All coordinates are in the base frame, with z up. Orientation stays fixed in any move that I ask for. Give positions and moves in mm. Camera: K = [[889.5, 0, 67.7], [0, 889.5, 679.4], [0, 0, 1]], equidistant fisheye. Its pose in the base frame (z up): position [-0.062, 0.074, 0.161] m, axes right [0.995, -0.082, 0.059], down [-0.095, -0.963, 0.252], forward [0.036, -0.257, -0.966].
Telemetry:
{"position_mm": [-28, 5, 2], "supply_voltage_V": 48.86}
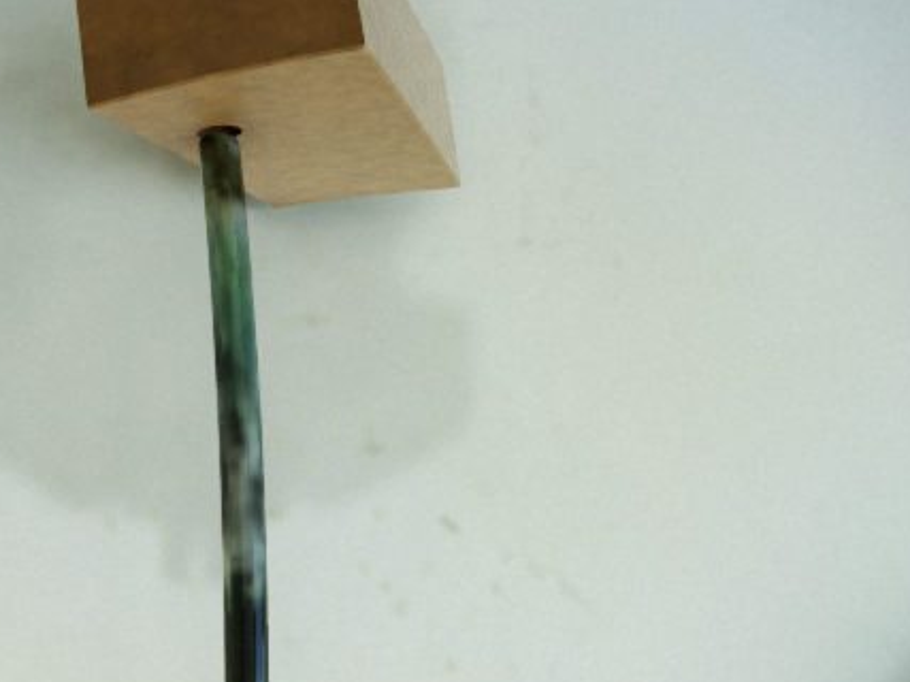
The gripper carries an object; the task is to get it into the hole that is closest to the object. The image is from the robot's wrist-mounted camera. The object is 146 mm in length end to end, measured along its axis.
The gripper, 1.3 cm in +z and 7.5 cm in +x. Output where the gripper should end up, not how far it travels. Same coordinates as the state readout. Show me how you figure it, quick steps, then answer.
Now at [-28, 5, 2]
Move by [75, 0, 13]
x: -28 + 75 = 47
y: 5 + 0 = 5
z: 2 + 13 = 15
=> [47, 5, 15]
